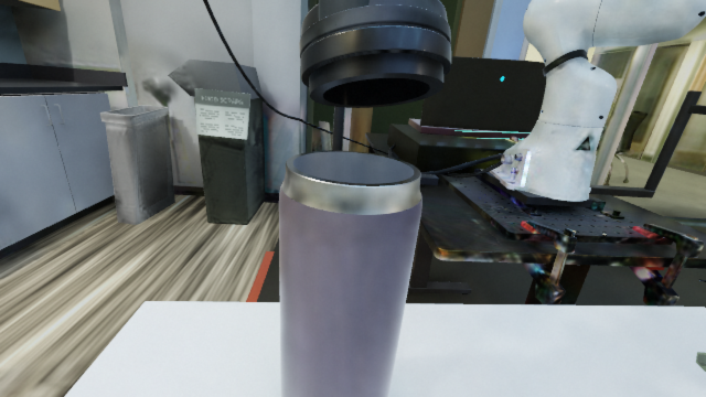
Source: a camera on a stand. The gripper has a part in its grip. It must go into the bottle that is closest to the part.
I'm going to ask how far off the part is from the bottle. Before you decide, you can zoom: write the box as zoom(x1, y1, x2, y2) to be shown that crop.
zoom(230, 0, 500, 270)
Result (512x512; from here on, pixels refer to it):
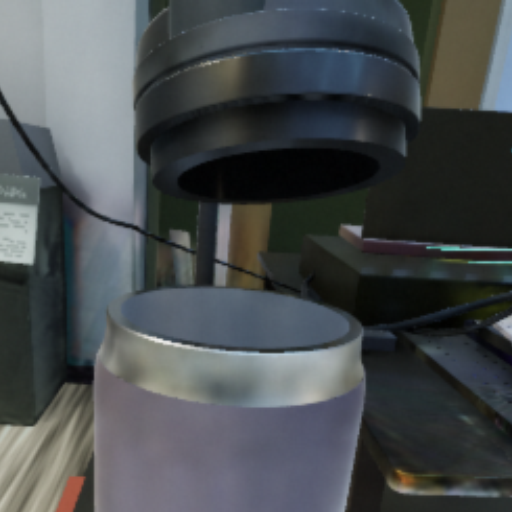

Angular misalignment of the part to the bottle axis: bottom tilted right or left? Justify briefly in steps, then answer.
Bottom at (276, 178)
30 mm back along its center line: (271, 66)
If it were straight, that would be at (289, 57)
The difference has a component of 16.0 px left
At about 3.73 px/mm, that's 16.0 / 3.73 = 4.3 mm
Its back end leans asin(4.3 / 30) = 8° that way, so its bottom points right
Final answer: right

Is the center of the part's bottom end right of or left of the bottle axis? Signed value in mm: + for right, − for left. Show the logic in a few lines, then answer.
Bottom at (276, 178), bottle at (235, 312)
Gap along the axis ≈ 39.9 mm
Pushed straight in, it lands at (263, 316)
Its miss has a component of 27.6 px right
Scale that way ≈ 3.25 px/mm
Offset = 27.6 / 3.25 = 8.5 mm
Final answer: 8.5

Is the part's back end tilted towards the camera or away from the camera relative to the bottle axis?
away
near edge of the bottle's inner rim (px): (229, 346)
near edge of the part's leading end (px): (278, 139)
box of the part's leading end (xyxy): [152, 138, 406, 204]
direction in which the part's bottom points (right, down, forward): [0.05, 0.99, 0.10]
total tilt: 17°
